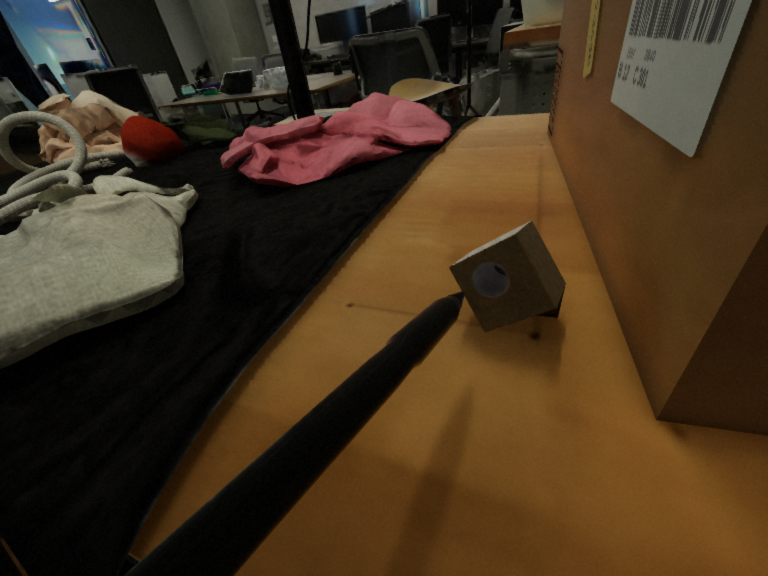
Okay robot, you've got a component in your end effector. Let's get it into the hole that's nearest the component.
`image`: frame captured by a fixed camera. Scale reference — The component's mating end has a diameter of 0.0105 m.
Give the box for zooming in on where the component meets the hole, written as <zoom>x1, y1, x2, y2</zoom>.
<zoom>380, 260, 520, 400</zoom>
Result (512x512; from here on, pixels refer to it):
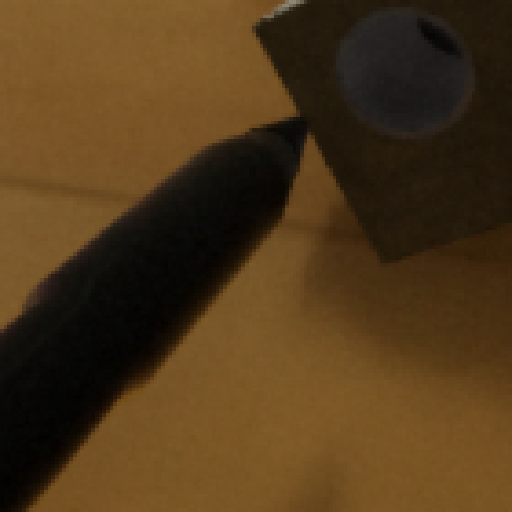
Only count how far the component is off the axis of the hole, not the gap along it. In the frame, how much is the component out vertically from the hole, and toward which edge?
1.2 mm, toward the bottom edge
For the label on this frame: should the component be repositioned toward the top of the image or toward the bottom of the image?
Top
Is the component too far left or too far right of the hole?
left
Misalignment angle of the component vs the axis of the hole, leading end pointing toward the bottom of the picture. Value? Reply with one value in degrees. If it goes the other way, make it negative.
-1
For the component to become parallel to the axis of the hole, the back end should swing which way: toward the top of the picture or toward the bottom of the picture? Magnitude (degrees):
1° up
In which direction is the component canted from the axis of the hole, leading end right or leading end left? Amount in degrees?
1° left
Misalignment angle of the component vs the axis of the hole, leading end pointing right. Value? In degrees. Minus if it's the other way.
-1
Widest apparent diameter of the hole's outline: 126 px
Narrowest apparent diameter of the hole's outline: 114 px
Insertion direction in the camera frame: [0.53, -0.31, 0.79]
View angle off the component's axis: 28°
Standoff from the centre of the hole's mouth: 18.2 mm
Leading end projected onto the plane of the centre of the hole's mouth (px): (353,74)
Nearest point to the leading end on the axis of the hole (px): (352,126)
